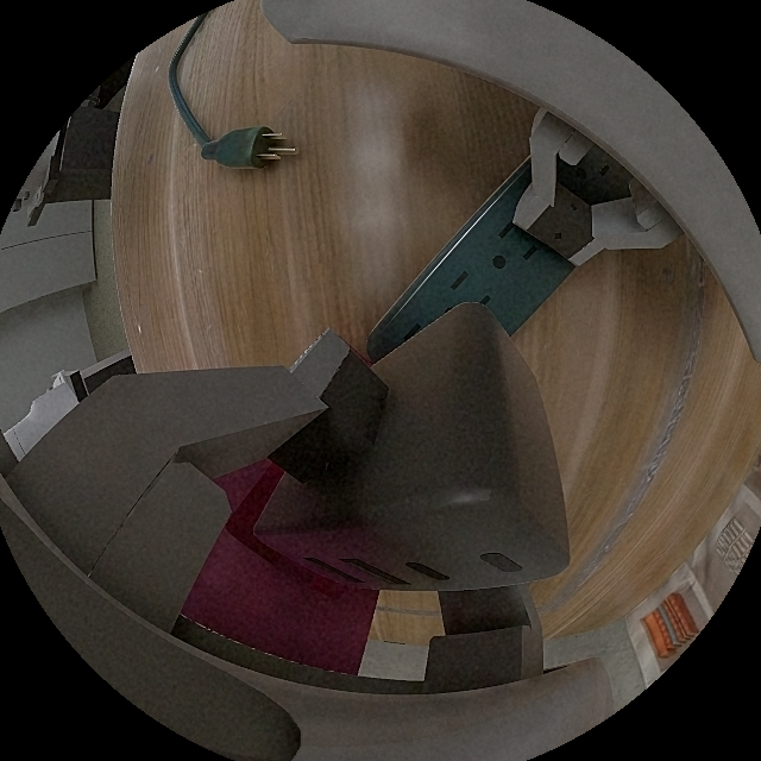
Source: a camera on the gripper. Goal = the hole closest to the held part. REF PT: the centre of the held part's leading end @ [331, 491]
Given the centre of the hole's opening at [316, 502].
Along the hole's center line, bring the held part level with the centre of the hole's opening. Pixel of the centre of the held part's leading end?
[316, 503]
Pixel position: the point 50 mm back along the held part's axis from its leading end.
[517, 420]
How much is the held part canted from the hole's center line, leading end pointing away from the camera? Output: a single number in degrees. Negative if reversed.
7.8
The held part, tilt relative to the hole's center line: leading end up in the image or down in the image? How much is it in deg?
Up, 11.9°
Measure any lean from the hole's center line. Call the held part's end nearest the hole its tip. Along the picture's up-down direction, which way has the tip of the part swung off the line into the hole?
Upward
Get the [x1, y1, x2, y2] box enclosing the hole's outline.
[222, 423, 377, 601]
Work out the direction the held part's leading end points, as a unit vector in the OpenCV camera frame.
[-0.68, 0.46, 0.57]
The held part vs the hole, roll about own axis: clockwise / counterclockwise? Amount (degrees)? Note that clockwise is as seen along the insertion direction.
Counterclockwise, 6.3°
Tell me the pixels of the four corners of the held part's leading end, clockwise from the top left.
[325, 406], [385, 458], [342, 585], [250, 536]
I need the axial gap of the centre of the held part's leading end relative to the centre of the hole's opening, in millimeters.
8 mm
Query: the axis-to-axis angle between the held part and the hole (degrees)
14.2°
